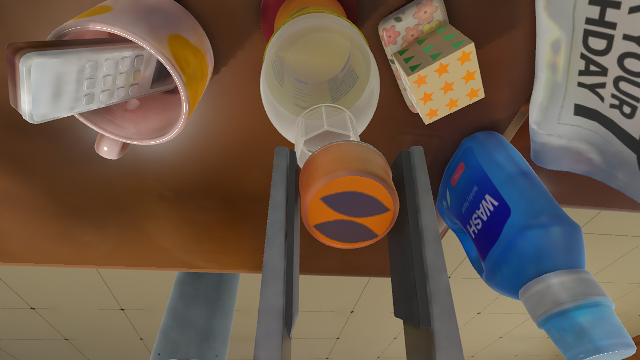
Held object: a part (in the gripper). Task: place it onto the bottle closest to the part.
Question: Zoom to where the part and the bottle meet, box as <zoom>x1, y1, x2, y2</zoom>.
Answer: <zoom>250, 90, 420, 260</zoom>
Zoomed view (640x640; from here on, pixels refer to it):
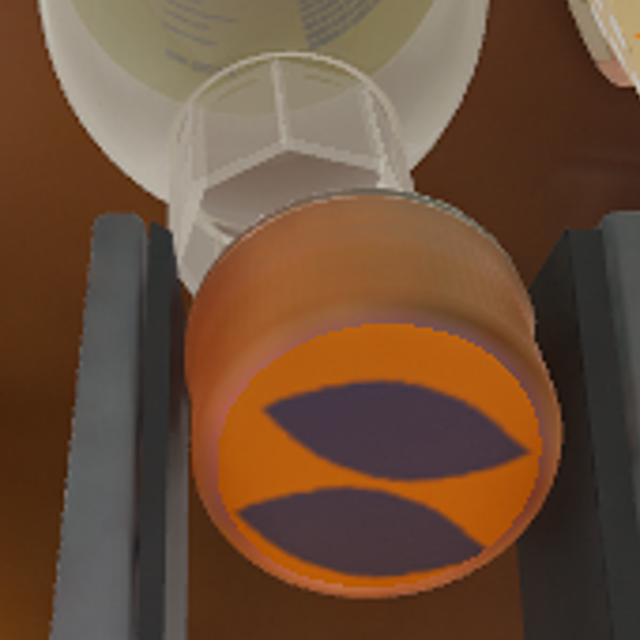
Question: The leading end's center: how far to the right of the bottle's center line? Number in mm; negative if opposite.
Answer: +4.6
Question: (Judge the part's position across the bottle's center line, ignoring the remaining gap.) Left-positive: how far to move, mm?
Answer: 4.6 mm
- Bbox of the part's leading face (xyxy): [186, 185, 528, 483]
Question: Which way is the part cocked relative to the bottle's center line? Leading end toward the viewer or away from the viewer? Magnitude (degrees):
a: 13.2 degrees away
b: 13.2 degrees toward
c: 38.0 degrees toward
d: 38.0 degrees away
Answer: a
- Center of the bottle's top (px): (297, 248)
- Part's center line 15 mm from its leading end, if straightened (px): (378, 460)
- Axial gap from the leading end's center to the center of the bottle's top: 16.6 mm
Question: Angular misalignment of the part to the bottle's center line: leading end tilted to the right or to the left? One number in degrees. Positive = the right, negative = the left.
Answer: +0.6
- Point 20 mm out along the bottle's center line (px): (314, 375)
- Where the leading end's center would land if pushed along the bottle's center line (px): (339, 242)
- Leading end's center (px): (357, 345)
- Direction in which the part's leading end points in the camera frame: [-0.01, -0.50, 0.87]
